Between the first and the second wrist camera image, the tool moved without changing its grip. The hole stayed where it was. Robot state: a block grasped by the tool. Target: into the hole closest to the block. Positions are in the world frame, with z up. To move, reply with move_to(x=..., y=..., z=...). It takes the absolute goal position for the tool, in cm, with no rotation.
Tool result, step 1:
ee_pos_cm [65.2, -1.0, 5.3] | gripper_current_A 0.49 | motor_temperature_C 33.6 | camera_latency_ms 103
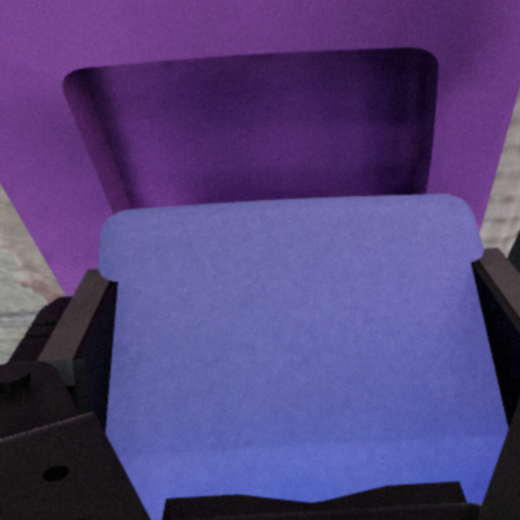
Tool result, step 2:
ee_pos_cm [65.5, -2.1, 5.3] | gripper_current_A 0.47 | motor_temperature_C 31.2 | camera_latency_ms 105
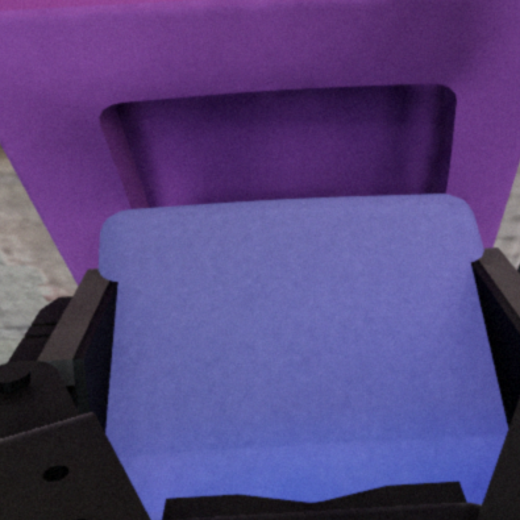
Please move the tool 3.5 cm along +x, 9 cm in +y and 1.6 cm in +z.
move_to(x=69.0, y=6.9, z=6.9)
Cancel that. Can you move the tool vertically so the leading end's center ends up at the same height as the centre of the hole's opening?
move_to(x=65.5, y=-2.1, z=3.3)
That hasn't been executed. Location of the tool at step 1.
[65.2, -1.0, 5.3]
